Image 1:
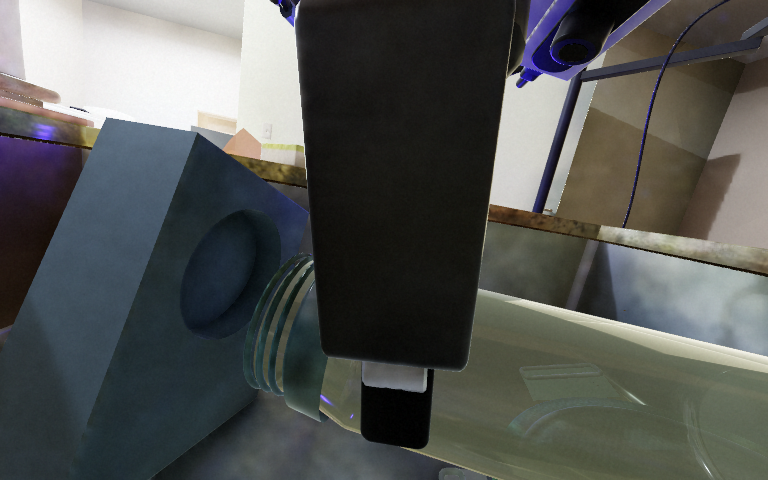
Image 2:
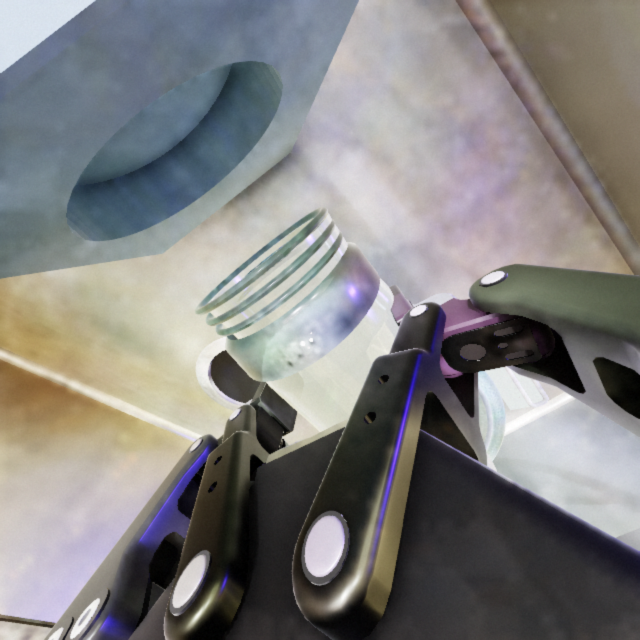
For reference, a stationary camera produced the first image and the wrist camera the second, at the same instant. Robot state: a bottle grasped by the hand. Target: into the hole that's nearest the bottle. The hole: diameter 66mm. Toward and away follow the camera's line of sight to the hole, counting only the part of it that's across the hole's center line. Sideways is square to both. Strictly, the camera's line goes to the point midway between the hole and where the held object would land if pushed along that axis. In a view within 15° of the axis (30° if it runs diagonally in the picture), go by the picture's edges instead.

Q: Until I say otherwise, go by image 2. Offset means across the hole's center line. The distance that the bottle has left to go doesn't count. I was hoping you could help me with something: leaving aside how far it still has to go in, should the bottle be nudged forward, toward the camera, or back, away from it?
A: forward
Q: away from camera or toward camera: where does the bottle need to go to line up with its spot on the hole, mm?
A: toward camera, 14.0 mm
